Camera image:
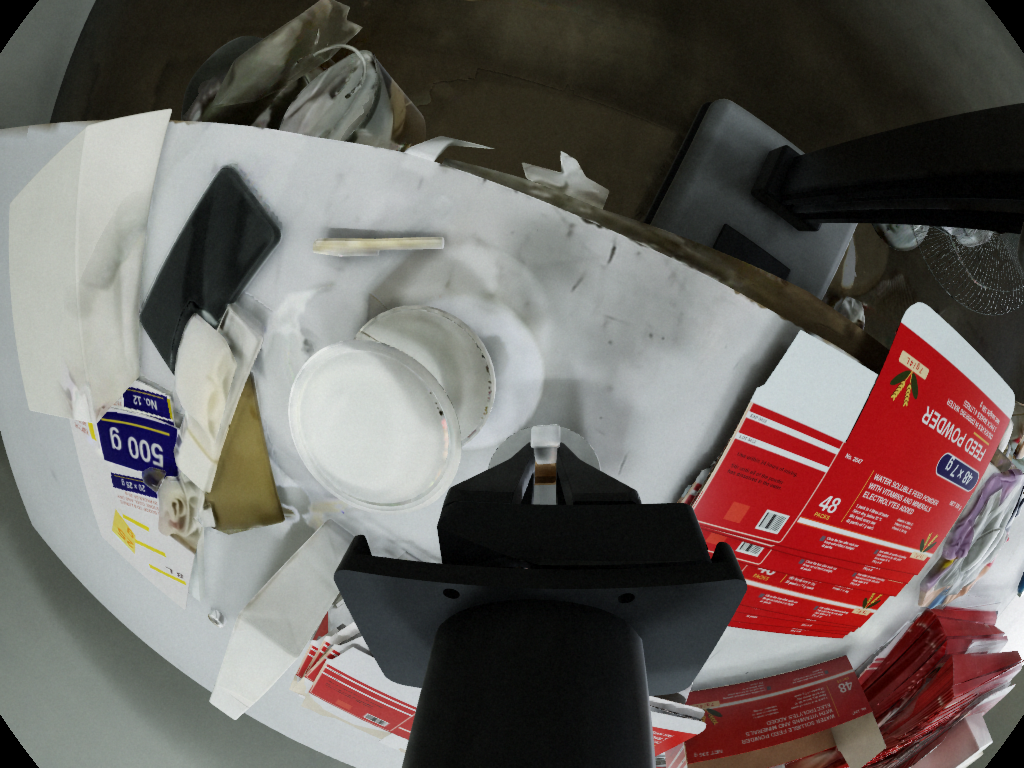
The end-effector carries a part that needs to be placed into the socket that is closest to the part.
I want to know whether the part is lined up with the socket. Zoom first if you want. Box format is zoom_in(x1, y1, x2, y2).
zoom_in(500, 380, 620, 500)
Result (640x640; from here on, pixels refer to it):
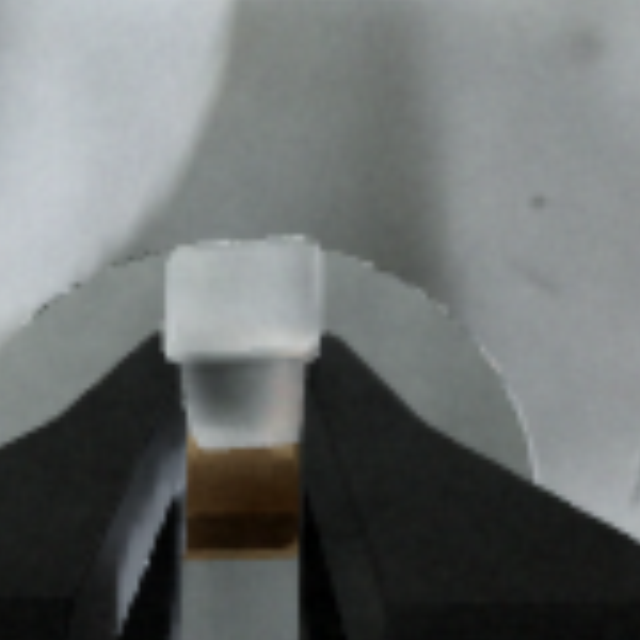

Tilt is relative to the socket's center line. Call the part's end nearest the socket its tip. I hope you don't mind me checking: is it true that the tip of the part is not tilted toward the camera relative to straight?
Yes

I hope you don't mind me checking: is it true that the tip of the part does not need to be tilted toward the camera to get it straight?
No
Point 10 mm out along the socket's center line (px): (226, 451)

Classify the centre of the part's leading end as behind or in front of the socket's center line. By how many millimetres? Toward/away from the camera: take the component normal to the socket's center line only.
Behind, 0.4 mm

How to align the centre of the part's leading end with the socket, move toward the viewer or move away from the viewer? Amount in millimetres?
Toward, 0.4 mm
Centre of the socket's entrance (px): (232, 497)
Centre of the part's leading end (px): (247, 402)
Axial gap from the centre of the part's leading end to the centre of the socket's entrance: 18.5 mm

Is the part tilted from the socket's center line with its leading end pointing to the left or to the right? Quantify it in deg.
Left, 0.1 deg
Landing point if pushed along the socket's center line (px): (257, 490)
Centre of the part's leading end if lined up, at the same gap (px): (221, 409)

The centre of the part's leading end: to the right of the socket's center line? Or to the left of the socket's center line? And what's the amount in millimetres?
Right, 2.4 mm

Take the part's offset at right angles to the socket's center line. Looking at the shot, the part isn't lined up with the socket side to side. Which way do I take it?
Left
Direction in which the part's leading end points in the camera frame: [0.11, 0.47, 0.88]
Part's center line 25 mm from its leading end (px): (237, 302)

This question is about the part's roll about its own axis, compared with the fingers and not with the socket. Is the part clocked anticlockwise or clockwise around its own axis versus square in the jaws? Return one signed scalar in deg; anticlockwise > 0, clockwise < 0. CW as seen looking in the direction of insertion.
0.9
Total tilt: 9.2 deg
